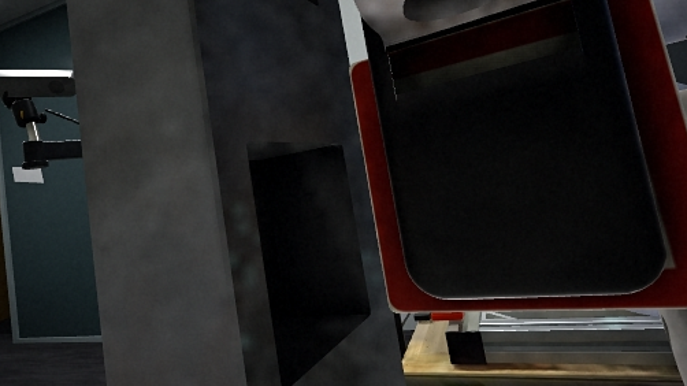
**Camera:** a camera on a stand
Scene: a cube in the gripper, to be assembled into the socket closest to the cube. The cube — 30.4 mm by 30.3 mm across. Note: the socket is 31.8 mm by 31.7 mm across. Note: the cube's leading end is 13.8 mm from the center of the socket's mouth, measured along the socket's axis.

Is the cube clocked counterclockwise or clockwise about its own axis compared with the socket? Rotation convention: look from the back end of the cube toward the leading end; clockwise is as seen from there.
Clockwise

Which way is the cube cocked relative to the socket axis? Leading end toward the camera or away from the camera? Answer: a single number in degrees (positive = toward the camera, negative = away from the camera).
+1

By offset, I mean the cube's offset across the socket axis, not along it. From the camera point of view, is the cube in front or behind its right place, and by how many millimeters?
Behind, 2.1 mm

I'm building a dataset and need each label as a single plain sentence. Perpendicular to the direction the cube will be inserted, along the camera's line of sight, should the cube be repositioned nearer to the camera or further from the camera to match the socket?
It should be repositioned nearer to the camera.

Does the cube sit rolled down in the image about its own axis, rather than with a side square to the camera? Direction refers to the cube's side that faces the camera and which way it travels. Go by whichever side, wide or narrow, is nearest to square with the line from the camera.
No

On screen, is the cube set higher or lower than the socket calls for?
higher

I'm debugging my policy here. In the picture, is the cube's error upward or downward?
Upward

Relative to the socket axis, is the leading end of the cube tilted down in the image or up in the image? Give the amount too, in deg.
Down, 1°

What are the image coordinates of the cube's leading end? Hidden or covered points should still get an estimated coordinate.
(401, 182)

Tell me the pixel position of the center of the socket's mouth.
(318, 242)

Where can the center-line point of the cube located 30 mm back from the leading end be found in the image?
(653, 142)

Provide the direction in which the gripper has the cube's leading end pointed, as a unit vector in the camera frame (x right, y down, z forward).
[-0.85, 0.20, 0.49]

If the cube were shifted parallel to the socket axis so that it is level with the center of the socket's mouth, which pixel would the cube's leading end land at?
(318, 194)

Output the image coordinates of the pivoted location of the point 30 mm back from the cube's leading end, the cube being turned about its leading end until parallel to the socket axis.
(655, 145)

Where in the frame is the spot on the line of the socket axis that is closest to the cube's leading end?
(405, 234)

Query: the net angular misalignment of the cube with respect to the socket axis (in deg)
1°
